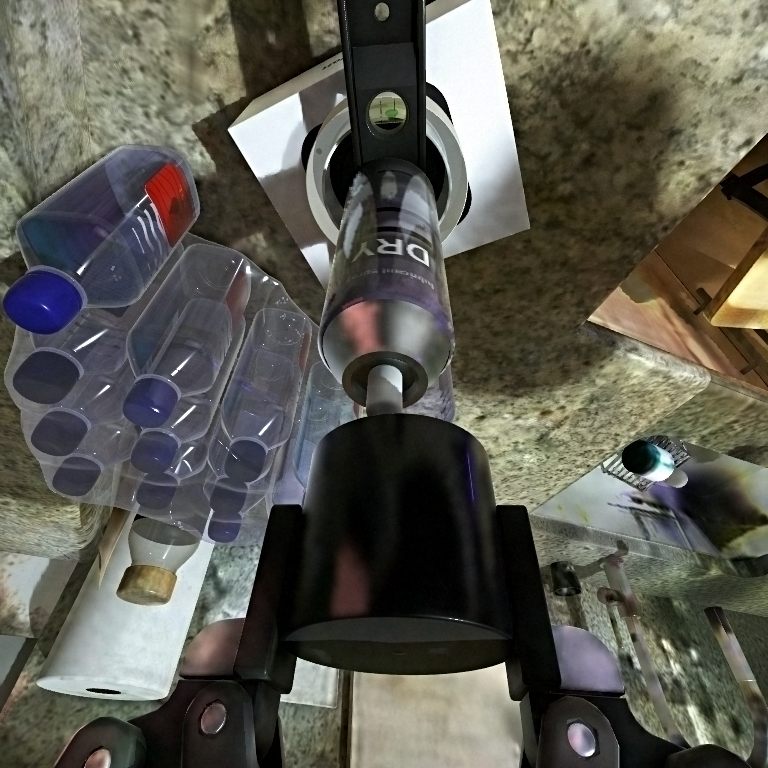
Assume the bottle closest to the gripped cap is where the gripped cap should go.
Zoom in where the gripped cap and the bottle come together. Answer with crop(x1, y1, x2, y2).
crop(210, 360, 510, 660)
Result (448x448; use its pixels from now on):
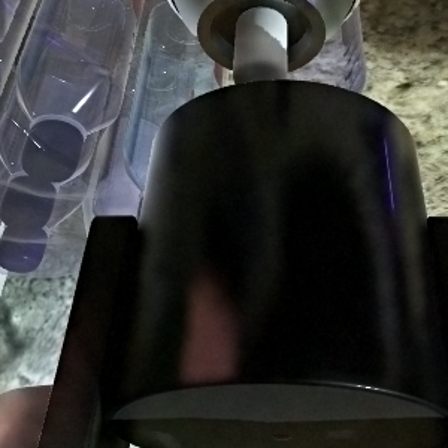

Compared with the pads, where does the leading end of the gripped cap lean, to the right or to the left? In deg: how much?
left, 1 deg

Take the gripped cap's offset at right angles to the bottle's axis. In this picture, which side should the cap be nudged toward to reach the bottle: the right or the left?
It should be nudged toward the left.

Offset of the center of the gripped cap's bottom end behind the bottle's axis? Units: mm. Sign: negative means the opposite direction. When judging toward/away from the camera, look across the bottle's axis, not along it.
1.5
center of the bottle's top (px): (260, 81)
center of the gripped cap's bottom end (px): (282, 163)
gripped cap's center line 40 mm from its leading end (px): (281, 387)
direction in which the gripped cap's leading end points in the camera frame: [0.03, -0.72, 0.70]
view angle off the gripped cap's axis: 57 deg
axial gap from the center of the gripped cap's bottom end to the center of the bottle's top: 19.7 mm
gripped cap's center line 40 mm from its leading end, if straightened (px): (283, 388)
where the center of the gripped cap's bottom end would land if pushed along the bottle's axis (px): (282, 85)
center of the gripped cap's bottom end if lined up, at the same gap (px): (258, 159)
